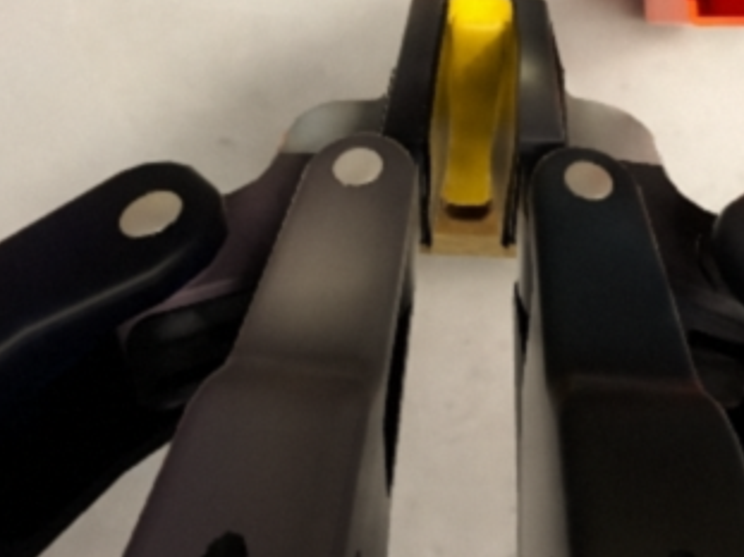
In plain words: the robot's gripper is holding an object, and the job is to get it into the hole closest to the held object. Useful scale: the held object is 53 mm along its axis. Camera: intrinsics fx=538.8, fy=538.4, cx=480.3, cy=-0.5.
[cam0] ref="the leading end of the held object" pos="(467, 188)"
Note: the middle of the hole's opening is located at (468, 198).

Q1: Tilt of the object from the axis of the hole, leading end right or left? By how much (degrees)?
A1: 0 deg
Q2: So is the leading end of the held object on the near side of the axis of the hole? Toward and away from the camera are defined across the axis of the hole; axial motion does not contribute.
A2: Yes
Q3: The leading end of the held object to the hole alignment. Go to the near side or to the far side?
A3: Far side
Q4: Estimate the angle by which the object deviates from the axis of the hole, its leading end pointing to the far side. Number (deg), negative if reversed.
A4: -11
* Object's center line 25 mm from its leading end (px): (472, 115)
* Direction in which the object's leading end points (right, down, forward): [-0.05, 0.80, 0.60]
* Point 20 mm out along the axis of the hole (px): (470, 166)
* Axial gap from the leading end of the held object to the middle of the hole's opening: 29.8 mm
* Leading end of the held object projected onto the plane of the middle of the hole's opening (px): (464, 234)
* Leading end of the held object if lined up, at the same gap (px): (471, 148)
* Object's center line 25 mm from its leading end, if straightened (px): (470, 135)
